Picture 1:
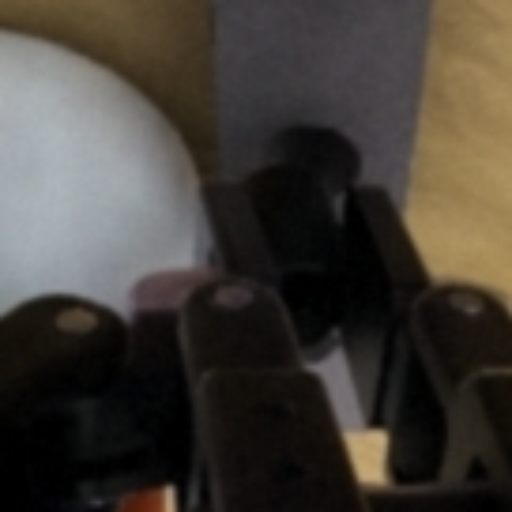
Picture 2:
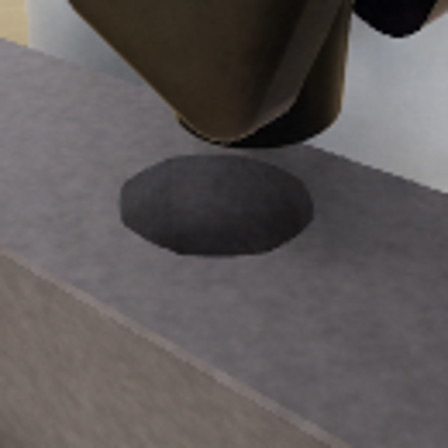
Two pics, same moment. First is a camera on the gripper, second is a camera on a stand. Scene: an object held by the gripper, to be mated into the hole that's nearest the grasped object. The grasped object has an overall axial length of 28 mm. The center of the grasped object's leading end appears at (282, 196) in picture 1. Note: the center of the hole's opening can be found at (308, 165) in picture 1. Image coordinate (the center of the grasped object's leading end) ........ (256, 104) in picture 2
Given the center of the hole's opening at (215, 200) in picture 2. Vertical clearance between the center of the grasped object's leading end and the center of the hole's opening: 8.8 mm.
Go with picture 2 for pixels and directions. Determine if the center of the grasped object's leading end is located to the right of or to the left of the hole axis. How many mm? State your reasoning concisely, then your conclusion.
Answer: Leading end at (256, 104), hole at (215, 200)
Gap along the axis ≈ 8.8 mm
Pushed straight in, it lands at (253, 187)
Its miss has a component of 37.6 px right
Scale that way ≈ 10.56 px/mm
Offset = 37.6 / 10.56 = 3.6 mm
Final answer: 3.6 mm right

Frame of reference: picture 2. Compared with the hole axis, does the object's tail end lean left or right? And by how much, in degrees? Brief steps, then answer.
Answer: Leading end at (256, 104)
10 mm back along its center line: (252, 5)
If it were straight, that would be at (260, 1)
The difference has a component of 7.6 px left
At about 11.53 px/mm, that's 7.6 / 11.53 = 0.7 mm
Its tail end leans asin(0.7 / 10) = 4° that way, so its leading end points right
Final answer: 4 degrees left

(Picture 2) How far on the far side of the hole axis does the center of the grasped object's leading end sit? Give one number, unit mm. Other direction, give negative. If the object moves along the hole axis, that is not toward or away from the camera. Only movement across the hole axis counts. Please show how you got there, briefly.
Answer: Picture 2: leading end at (256, 104), hole at (215, 200)
Picture 1: leading end at (282, 196), hole at (308, 165)
Let g be the gap along the axis, d the offset away from picture 2's camera, and s the offset to the right in picture 2
s ≈ 3.6 mm
In picture 2 it looks 8.8 mm out along the axis: 0.85 g + 0.52 d - 0.01 s = 8.8
In picture 1 it looks -4.1 mm across the axis (right is positive): -0.83 d - 0.56 s = -4.1
Solving: g = 8.9 mm, d = 2.5 mm
Final answer: +2.5

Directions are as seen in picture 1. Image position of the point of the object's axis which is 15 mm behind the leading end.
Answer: (291, 266)

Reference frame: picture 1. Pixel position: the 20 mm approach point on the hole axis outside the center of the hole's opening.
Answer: (306, 255)

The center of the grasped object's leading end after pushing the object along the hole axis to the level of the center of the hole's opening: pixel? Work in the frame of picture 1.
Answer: (284, 158)

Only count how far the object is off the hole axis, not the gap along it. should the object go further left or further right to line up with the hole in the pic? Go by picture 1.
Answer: further right

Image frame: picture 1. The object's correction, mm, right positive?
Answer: 4.1 mm
